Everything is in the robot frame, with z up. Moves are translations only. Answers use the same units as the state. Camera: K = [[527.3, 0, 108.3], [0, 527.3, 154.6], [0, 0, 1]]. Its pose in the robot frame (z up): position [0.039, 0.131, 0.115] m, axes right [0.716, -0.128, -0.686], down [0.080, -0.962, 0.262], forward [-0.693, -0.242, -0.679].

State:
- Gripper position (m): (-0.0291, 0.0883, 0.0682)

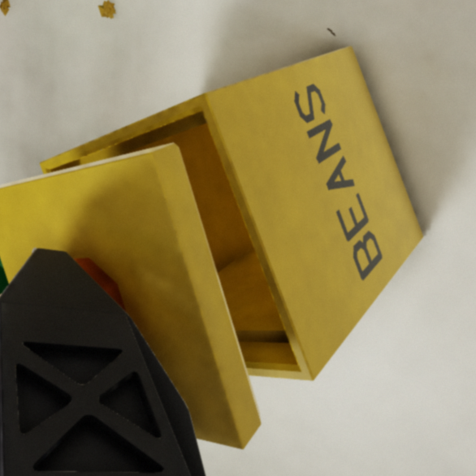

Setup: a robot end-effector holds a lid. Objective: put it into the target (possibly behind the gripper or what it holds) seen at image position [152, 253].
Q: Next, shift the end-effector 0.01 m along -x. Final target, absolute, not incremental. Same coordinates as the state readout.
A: (-0.0391, 0.0883, 0.0682)
